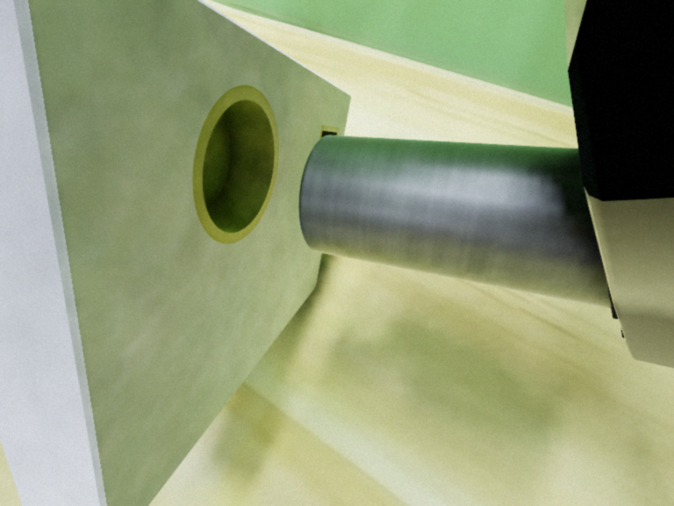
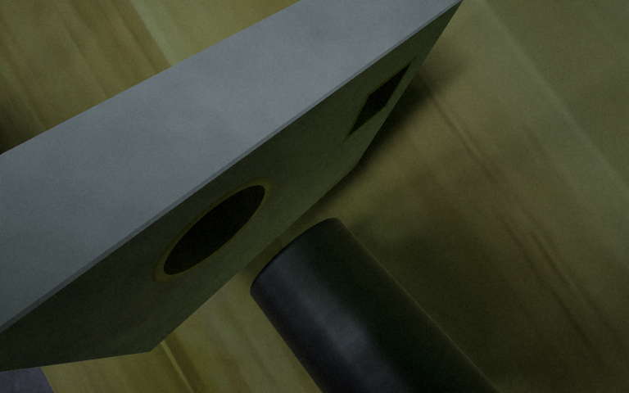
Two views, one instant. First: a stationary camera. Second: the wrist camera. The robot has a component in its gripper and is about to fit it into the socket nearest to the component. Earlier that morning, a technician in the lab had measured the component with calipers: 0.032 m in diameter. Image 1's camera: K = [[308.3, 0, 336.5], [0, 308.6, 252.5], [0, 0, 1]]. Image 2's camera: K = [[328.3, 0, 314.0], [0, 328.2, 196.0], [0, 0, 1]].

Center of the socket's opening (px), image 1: [244, 170]
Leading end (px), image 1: [324, 195]
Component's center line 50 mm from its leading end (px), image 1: [525, 220]
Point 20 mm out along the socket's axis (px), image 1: [318, 188]
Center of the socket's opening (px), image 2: [218, 230]
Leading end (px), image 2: [296, 256]
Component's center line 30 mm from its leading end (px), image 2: [370, 345]
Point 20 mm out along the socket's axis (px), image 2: [270, 285]
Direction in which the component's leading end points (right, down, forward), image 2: [-0.64, -0.70, 0.32]
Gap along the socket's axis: 18.9 mm
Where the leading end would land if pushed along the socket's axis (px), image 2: [250, 209]
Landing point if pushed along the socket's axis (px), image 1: [264, 180]
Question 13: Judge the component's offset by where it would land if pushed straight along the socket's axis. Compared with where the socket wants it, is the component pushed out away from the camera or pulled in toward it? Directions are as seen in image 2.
Pushed out
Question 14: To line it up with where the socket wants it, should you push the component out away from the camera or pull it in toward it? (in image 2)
Pull in
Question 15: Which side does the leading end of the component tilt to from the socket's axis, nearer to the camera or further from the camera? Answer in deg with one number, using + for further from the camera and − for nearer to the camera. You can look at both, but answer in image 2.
9
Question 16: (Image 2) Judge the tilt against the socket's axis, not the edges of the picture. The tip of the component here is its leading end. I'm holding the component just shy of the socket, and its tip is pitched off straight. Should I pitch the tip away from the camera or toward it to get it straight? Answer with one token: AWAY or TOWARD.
TOWARD
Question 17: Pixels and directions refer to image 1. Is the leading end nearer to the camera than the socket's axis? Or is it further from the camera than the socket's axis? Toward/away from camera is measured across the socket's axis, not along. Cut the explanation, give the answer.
Further
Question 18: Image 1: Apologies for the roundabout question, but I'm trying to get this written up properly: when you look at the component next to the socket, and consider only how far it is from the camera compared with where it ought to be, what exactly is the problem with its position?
It's too far from the camera
